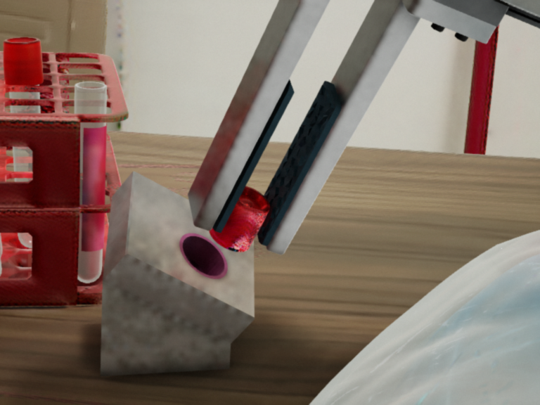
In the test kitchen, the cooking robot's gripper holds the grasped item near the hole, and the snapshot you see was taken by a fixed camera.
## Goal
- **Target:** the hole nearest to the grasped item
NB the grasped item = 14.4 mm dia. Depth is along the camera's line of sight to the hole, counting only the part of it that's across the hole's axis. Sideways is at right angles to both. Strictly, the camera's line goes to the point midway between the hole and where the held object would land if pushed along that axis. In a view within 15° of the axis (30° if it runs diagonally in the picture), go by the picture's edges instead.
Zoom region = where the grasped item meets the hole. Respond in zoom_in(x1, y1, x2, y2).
zoom_in(150, 150, 320, 320)
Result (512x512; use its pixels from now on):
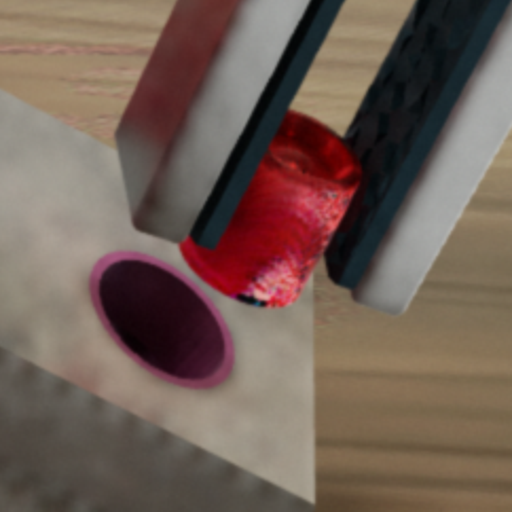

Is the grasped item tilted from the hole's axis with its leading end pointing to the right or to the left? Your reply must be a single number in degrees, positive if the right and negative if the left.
12

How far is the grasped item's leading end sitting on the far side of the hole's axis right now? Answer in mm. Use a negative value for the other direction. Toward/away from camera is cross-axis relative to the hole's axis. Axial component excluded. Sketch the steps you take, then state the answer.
Leading end at (238, 265), hole at (162, 319)
Gap along the axis ≈ 14.0 mm
Pushed straight in, it lands at (164, 345)
Its miss has a component of 18.7 px nearer to the camera
Scale that way ≈ 5.27 px/mm
Offset = 18.7 / 5.27 = 3.5 mm
=> -3.5

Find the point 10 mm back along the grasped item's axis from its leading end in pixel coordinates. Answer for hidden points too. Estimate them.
(278, 192)

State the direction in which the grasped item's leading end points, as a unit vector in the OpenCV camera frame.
[-0.44, 0.77, 0.46]

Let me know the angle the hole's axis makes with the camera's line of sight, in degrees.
56

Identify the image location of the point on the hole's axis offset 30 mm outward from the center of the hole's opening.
(322, 143)

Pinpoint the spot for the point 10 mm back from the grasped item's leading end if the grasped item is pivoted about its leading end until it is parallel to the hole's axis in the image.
(292, 205)

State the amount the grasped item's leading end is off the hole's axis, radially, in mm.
4.1
